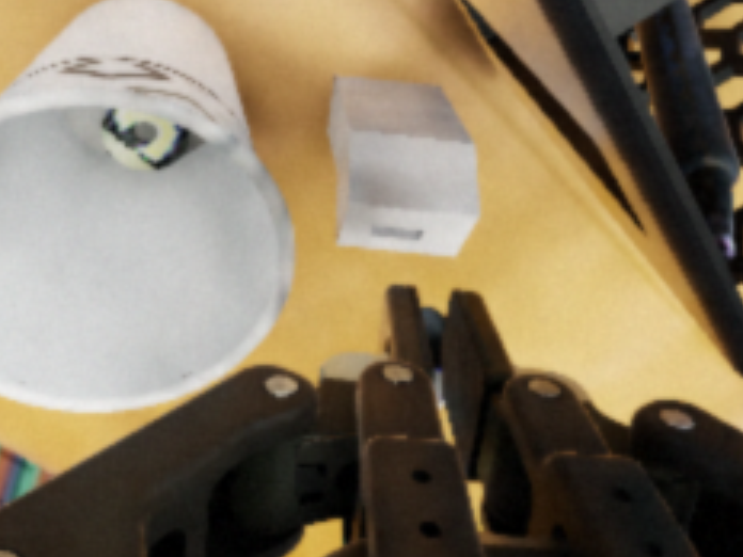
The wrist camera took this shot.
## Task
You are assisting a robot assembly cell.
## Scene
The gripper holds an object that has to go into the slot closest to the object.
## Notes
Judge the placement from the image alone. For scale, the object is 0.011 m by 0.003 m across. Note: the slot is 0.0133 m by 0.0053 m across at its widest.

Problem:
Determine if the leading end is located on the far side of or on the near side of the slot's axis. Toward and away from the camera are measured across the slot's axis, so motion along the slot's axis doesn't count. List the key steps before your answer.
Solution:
Leading end at (425,308), slot at (396,233)
Gap along the axis ≈ 26.1 mm
Pushed straight in, it lands at (422,211)
Its miss has a component of 21.8 px to the near side
Scale that way ≈ 2.01 px/mm
Offset = 21.8 / 2.01 = 10.8 mm
So: near side
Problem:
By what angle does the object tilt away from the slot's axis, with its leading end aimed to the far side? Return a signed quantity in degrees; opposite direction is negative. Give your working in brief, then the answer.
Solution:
If it were straight, the object would be seen about 66° from end-on
It's seen about 62° from end-on
Its rear end leans 66 - 62 = 4° to the near side, so its leading end points to the far side
So: 4
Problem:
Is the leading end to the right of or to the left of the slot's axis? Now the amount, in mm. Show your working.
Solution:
Leading end at (425,308), slot at (396,233)
Gap along the axis ≈ 26.1 mm
Pushed straight in, it lands at (422,211)
Its miss has a component of 26.3 px right
Scale that way ≈ 4.0 px/mm
Offset = 26.3 / 4.0 = 6.6 mm
So: right, 6.6 mm
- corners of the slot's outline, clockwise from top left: (372,225), (423,230), (418,240), (368,235)
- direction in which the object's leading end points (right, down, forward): [0.11, -0.81, 0.58]
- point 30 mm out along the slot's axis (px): (397,342)
